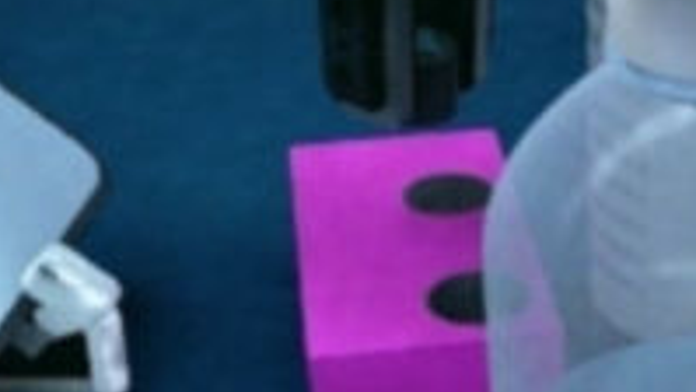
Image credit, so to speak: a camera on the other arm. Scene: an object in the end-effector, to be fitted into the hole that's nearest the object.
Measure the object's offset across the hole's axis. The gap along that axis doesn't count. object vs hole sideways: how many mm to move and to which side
7.2 mm, right
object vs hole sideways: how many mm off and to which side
7.2 mm, left
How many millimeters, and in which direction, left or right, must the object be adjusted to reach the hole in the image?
7.2 mm, right
